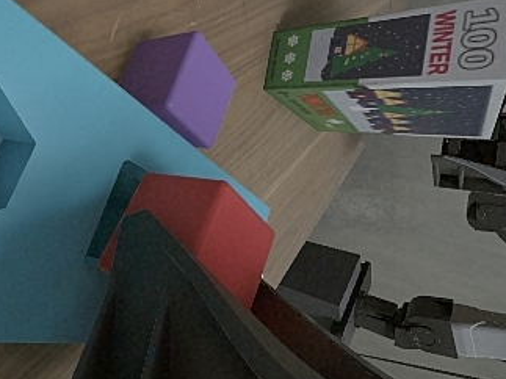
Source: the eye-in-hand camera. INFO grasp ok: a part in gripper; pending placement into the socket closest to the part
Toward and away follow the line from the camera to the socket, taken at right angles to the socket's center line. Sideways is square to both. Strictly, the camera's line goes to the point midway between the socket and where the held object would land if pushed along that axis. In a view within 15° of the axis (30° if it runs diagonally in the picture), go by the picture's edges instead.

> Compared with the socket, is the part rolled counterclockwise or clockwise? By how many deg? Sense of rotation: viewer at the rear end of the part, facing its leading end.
Clockwise, 9°
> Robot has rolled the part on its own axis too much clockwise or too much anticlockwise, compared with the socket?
clockwise
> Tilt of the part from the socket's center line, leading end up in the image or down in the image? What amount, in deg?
Down, 1°
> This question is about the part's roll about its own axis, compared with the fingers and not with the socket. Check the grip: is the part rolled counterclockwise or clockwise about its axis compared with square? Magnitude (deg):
Clockwise, 9°
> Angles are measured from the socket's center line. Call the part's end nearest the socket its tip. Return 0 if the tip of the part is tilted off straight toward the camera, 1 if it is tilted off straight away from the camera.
1
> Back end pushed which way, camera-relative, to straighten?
Away from the camera.
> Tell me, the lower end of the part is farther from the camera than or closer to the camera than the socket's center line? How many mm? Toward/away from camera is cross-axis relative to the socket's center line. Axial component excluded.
Farther, 6 mm
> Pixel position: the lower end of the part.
(153, 236)
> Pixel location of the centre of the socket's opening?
(140, 223)
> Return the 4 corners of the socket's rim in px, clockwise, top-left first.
(124, 157), (183, 193), (153, 280), (81, 264)
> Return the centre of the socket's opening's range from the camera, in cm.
14.4 cm
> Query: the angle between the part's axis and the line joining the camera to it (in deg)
44°
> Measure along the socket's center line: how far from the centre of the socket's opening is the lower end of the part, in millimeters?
5 mm
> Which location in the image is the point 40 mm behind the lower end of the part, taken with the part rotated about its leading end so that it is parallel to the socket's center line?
(237, 267)
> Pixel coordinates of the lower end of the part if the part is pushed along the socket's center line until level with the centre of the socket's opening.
(145, 234)
